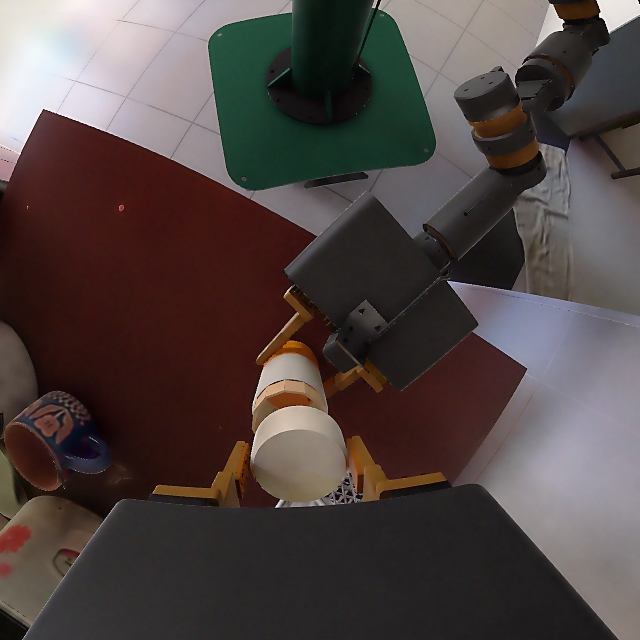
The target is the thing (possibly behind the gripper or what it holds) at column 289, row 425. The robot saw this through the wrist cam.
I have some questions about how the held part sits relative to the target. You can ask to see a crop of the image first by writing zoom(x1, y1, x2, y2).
zoom(200, 340, 370, 510)
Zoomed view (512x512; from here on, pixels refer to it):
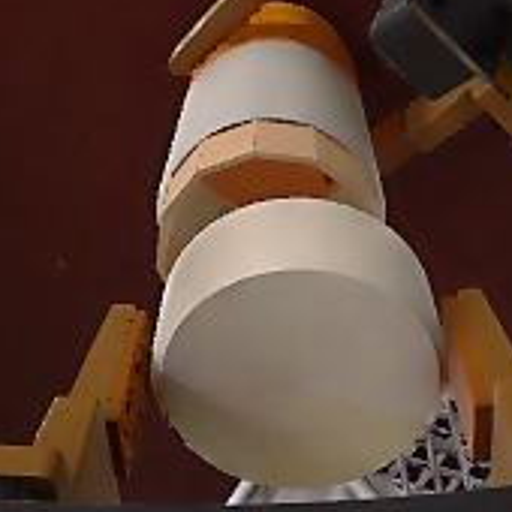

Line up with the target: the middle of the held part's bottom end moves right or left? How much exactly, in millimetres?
left, 5.4 mm

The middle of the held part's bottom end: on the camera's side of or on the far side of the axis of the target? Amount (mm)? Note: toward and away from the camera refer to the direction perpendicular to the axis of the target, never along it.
far side, 3.2 mm

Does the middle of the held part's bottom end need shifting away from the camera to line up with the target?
no

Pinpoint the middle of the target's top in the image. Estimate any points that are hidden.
(270, 256)

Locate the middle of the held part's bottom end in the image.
(297, 317)

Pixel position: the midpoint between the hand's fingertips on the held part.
(297, 333)

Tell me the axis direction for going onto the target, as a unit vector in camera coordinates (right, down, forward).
[-0.07, -0.17, 0.98]

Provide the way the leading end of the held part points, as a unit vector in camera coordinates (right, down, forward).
[-0.07, -0.18, 0.98]

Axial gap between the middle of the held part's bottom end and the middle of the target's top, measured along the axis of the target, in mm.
19.4 mm

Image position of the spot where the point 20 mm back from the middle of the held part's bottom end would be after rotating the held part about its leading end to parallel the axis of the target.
(299, 376)

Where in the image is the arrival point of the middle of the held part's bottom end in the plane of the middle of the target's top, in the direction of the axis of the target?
(296, 269)

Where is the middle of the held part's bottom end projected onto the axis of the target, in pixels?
(269, 303)

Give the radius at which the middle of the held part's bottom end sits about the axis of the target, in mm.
6.3 mm
